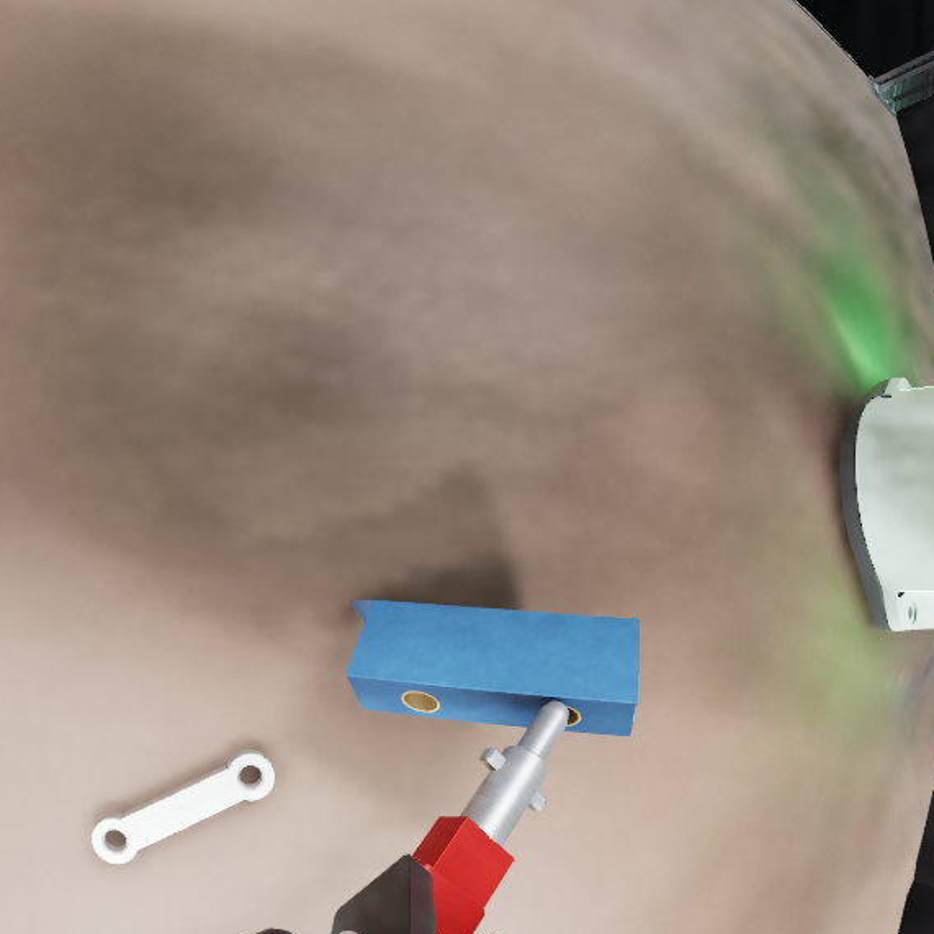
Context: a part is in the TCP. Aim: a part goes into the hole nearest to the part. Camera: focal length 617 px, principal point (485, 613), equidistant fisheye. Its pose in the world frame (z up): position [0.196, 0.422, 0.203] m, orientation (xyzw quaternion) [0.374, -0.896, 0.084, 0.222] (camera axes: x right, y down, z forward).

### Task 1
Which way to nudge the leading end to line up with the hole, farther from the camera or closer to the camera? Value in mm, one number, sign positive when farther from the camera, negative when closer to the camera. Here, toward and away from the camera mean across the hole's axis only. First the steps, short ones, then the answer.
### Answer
Leading end at (559, 707), hole at (560, 716)
Gap along the axis ≈ 1.1 mm
Pushed straight in, it lands at (559, 704)
Its miss has a component of 11.8 px closer to the camera
Scale that way ≈ 1.96 px/mm
Offset = 11.8 / 1.96 = 6.0 mm
Answer: 6.0
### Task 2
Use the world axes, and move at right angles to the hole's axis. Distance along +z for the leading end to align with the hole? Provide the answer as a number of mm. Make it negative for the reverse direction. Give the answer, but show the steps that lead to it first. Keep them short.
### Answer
Move right ≈ 0.7 mm, along [-0.64, -0.50, 0.58]
Move farther from the camera ≈ 6.0 mm, along [-0.73, 0.18, -0.66]
z: 0.7 × 0.58 + 6.0 × -0.66 = -3.6 mm
Answer: -3.6
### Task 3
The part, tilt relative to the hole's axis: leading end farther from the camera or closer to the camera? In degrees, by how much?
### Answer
4° farther
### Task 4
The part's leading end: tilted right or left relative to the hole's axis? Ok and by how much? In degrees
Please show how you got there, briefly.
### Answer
Leading end at (559, 707)
50 mm back along its center line: (455, 869)
If it were straight, that would be at (532, 898)
The difference has a component of 79.6 px left
At about 4.57 px/mm, that's 79.6 / 4.57 = 17.4 mm
Its rear end leans asin(17.4 / 50) = 20° that way, so its leading end points right
Answer: 20° right
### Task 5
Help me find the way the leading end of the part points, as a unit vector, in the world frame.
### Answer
[-0.06, -0.96, -0.29]
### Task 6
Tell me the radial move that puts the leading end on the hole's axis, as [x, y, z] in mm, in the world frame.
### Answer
[-4.8, 0.8, -3.6]
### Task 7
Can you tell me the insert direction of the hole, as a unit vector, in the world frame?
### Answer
[0.22, -0.85, -0.48]
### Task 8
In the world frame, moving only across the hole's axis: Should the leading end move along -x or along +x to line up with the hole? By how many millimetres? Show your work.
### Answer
Move right ≈ 0.7 mm, along [-0.64, -0.50, 0.58]
Move farther from the camera ≈ 6.0 mm, along [-0.73, 0.18, -0.66]
x: 0.7 × -0.64 + 6.0 × -0.73 = -4.8 mm
Answer: 4.8 mm -x
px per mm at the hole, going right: 3.8
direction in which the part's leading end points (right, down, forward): [0.51, -0.64, 0.58]
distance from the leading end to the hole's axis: 6.1 mm
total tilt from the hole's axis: 21°
